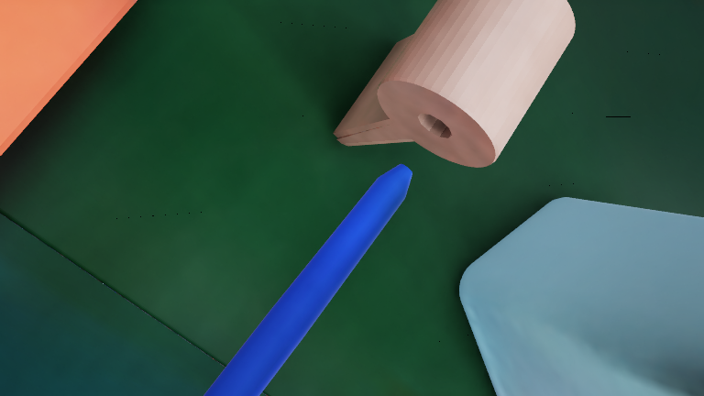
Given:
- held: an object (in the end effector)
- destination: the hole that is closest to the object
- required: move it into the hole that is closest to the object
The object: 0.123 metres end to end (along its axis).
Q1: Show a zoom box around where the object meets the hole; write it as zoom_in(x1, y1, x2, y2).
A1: zoom_in(300, 100, 510, 310)
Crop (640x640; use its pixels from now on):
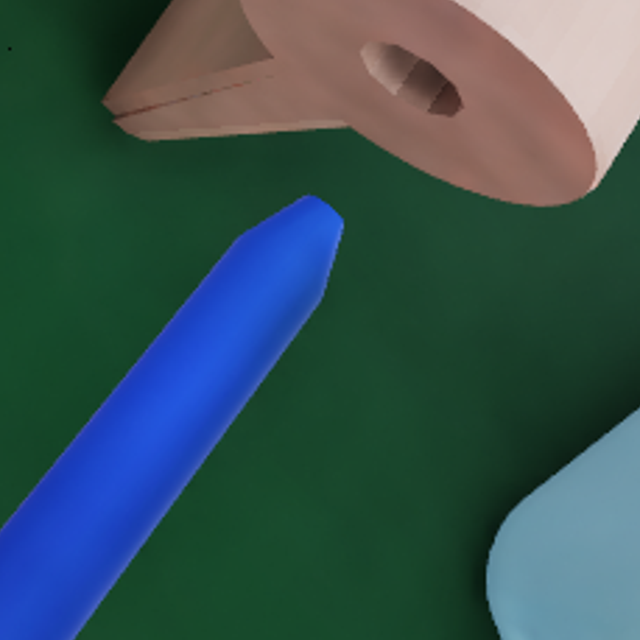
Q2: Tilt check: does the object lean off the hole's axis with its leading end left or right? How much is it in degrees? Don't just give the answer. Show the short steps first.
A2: Leading end at (323, 211)
30 mm back along its center line: (32, 588)
If it were straight, that would be at (60, 610)
The difference has a component of 34.5 px left
At about 16.78 px/mm, that's 34.5 / 16.78 = 2.1 mm
Its rear end leans asin(2.1 / 30) = 4° that way, so its leading end points right
Answer: 4° right
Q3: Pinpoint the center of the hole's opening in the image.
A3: (411, 79)
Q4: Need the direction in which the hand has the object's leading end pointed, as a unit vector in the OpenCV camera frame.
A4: [0.60, -0.76, 0.26]
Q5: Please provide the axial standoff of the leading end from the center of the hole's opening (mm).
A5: 10.0
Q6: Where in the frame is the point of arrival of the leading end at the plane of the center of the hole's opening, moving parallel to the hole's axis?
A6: (405, 87)
